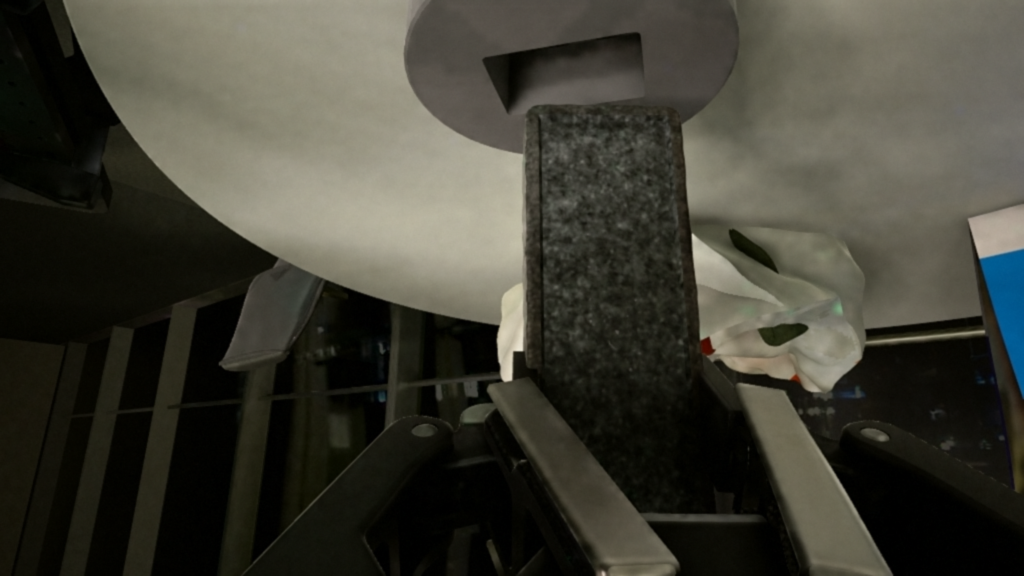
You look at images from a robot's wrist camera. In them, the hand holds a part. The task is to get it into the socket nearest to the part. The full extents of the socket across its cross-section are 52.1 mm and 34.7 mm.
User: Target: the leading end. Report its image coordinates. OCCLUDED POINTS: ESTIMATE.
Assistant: (595, 130)
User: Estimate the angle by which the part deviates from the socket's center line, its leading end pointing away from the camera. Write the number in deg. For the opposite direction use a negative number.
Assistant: 0
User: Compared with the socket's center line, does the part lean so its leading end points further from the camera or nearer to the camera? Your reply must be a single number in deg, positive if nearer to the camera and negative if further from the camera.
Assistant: 0
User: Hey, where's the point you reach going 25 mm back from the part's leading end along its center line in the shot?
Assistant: (598, 197)
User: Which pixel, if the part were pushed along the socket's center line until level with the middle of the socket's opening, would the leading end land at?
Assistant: (593, 78)
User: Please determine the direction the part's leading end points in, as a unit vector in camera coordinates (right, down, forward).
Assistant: [0.00, -0.96, 0.28]
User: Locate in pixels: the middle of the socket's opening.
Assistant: (566, 78)
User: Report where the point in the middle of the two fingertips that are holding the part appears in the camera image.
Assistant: (604, 381)
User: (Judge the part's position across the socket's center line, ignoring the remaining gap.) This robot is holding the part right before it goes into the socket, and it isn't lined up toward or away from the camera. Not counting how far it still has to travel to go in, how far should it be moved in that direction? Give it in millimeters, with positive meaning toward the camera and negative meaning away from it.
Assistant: +1.3 mm
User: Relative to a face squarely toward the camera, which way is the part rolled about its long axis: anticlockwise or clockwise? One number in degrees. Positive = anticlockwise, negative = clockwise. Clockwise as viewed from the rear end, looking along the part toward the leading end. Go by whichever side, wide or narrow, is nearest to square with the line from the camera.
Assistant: -10
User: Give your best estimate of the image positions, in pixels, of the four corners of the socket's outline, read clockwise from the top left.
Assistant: (480, 57), (640, 30), (645, 96), (508, 115)
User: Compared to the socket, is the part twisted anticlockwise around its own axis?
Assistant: No
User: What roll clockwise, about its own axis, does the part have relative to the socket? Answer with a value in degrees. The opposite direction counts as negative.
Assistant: 16
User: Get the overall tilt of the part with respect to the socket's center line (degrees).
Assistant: 1
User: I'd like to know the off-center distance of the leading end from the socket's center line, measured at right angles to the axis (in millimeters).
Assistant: 9.3
